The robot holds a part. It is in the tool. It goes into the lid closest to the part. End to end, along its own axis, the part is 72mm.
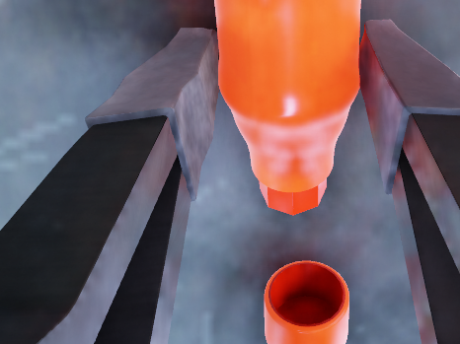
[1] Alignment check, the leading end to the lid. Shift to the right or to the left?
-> Right

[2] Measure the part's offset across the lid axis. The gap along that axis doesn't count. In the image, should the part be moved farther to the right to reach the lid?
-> Yes

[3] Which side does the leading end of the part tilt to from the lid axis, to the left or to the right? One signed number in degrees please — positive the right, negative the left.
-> 1

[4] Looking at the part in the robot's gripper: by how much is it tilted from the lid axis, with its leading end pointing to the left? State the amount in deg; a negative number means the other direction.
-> -1

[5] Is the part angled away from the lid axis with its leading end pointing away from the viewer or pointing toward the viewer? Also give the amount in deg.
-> 12° away

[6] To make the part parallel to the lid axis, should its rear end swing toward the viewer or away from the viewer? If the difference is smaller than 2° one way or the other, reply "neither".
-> Away

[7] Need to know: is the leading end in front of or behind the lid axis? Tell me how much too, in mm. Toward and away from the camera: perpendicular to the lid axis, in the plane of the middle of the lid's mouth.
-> 7 mm behind

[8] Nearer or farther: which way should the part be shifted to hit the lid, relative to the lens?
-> Nearer

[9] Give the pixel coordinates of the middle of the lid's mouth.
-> [306, 292]

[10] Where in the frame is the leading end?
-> [293, 187]

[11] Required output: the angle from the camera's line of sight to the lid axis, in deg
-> 44

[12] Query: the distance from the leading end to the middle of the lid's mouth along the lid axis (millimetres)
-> 24

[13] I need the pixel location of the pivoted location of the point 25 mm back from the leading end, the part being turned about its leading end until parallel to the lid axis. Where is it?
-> [293, 92]

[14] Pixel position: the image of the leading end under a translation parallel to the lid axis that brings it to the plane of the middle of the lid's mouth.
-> [292, 268]

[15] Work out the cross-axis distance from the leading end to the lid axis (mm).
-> 8
